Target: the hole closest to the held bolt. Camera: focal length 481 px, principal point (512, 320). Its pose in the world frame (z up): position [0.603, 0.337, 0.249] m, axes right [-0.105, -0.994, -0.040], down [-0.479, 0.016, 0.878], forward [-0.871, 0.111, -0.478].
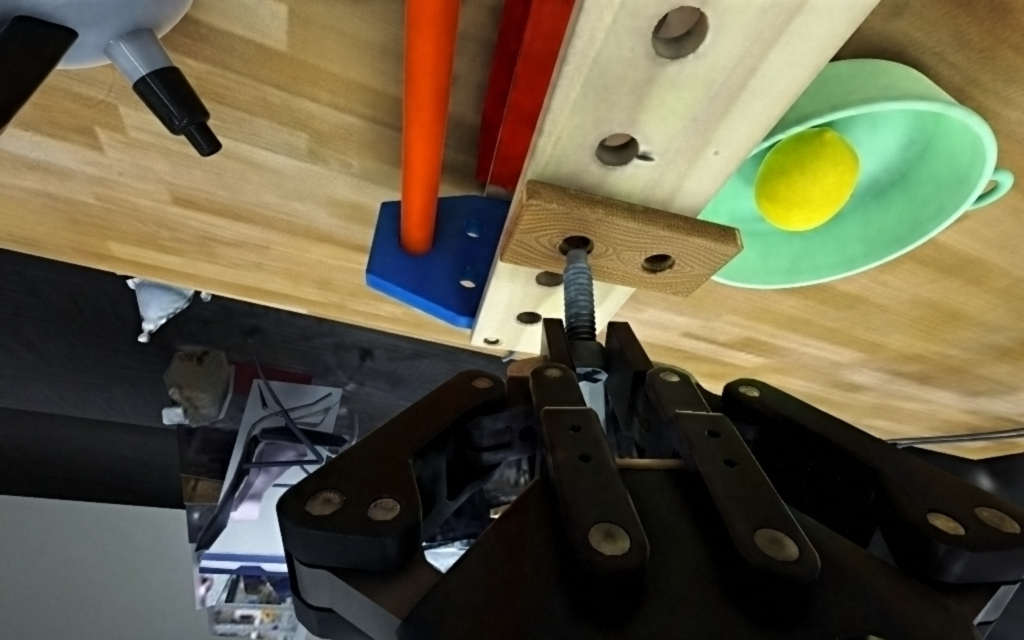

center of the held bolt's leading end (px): (576, 254)
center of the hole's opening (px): (576, 246)
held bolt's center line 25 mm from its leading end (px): (579, 309)
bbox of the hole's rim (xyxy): [559, 236, 593, 256]
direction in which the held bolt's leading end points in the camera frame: [0.02, -0.88, 0.48]
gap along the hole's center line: 2 mm
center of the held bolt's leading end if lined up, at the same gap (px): (576, 251)
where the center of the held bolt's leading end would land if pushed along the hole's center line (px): (576, 250)
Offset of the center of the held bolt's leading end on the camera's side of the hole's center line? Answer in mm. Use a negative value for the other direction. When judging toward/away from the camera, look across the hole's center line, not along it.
-2
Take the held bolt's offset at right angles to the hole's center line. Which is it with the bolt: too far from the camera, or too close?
Too far from the camera, 2 mm.
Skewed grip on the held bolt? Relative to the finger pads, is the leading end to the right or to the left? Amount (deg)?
0°
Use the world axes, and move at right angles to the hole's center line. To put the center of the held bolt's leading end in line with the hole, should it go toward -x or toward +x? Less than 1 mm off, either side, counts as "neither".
+x
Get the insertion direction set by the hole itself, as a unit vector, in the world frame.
[0.00, 0.00, -1.00]
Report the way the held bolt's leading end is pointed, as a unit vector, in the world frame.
[0.00, 0.02, -1.00]
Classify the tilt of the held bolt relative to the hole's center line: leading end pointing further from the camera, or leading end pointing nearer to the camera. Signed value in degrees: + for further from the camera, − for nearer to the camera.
0
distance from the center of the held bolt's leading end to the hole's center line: 2 mm
